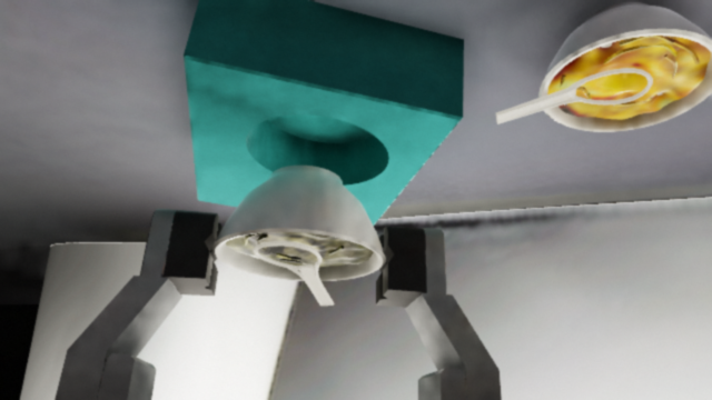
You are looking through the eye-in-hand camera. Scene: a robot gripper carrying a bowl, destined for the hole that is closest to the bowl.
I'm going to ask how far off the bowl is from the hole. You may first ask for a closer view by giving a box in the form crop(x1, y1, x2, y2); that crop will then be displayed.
crop(80, 0, 450, 370)
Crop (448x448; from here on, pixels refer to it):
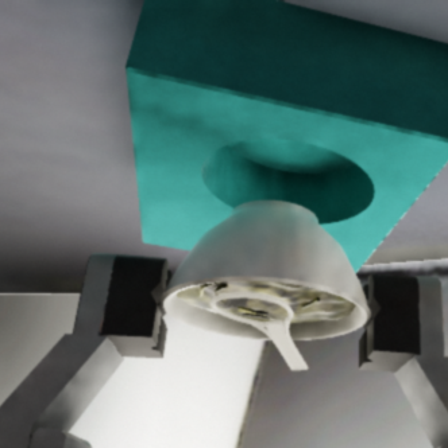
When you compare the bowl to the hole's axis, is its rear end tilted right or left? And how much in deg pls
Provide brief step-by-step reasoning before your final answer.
Leading end at (274, 220)
20 mm back along its center line: (267, 306)
If it were straight, that would be at (261, 306)
The difference has a component of 5.8 px right
At about 4.84 px/mm, that's 5.8 / 4.84 = 1.2 mm
Its rear end leans asin(1.2 / 20) = 3° that way, so its leading end points left
Final answer: right, 3°
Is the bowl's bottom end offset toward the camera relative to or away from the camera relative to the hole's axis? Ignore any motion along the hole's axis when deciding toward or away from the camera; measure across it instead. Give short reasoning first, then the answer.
Leading end at (274, 220), hole at (288, 187)
Gap along the axis ≈ 14.2 mm
Pushed straight in, it lands at (282, 164)
Its miss has a component of 21.1 px toward the camera
Scale that way ≈ 2.05 px/mm
Offset = 21.1 / 2.05 = 10.3 mm
Final answer: toward
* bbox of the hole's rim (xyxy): [201, 139, 374, 224]
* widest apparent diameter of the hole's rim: 175 px
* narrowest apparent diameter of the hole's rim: 82 px
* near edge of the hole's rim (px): (295, 141)
